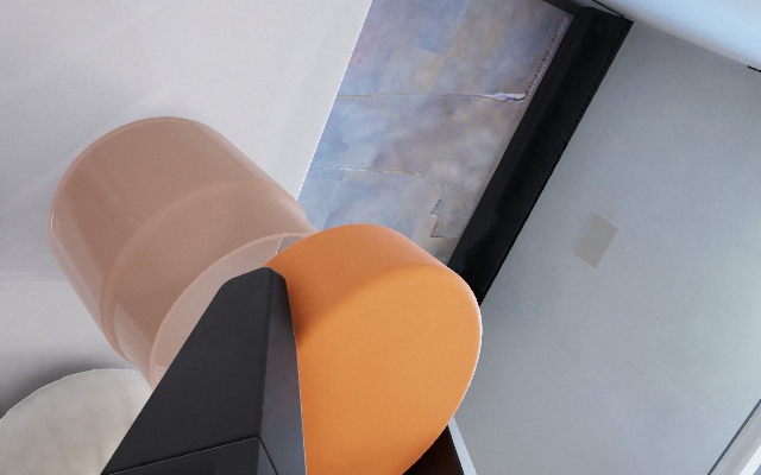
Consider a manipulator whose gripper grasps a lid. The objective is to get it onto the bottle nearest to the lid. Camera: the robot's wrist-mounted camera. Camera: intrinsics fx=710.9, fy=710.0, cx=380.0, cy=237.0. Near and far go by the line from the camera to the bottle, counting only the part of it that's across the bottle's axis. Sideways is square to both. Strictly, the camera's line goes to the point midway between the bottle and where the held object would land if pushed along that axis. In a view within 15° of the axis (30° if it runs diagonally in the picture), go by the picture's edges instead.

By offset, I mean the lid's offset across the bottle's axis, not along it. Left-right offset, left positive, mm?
-7 mm

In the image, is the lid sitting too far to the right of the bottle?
Yes

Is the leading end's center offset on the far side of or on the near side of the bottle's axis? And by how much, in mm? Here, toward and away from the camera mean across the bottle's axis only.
0 mm

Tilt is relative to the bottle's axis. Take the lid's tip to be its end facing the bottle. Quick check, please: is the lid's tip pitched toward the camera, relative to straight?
No

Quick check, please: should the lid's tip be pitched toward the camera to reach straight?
Yes
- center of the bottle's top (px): (258, 329)
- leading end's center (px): (324, 348)
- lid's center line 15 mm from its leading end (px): (368, 391)
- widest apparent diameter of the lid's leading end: 283 px
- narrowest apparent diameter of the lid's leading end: 181 px
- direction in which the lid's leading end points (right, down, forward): [-0.60, -0.43, 0.67]
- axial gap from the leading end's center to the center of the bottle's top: 15 mm
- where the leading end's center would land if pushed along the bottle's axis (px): (283, 306)
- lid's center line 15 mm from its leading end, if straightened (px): (369, 396)
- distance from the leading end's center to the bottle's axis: 7 mm
